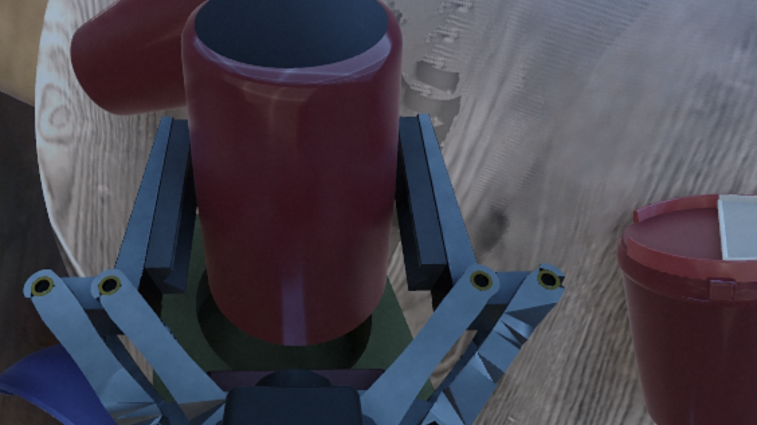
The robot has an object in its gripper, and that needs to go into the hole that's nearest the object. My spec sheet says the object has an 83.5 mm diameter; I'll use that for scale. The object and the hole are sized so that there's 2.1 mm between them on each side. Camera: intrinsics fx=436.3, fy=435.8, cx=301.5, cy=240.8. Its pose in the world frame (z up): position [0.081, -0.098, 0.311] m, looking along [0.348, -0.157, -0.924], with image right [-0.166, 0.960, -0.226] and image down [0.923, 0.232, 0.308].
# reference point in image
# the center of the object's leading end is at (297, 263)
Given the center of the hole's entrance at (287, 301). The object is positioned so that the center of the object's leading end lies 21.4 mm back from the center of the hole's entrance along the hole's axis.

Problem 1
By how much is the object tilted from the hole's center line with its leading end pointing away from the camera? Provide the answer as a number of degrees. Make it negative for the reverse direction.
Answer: 6

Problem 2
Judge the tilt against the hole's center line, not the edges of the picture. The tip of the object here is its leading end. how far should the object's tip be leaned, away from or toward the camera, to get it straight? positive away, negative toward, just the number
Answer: -6°

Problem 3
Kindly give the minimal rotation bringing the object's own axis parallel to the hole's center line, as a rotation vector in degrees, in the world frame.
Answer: [-6, -6, -10]

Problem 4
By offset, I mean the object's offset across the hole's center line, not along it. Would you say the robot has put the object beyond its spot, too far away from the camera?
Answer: Yes

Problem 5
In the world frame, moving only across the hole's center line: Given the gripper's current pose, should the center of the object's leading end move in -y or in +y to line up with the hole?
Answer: +y

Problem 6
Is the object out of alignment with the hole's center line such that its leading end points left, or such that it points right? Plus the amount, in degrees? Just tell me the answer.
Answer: Right, 12°

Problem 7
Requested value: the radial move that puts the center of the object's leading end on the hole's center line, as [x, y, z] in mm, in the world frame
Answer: [3.7, 1.8, 6.8]

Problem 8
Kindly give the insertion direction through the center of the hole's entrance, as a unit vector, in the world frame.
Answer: [0.88, -0.18, -0.43]
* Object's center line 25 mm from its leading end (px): (296, 229)
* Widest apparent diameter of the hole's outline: 179 px
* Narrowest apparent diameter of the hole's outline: 149 px
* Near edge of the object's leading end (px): (270, 342)
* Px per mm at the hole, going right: 2.0
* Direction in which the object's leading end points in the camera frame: [0.01, 0.63, 0.78]
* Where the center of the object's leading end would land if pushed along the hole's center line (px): (288, 288)
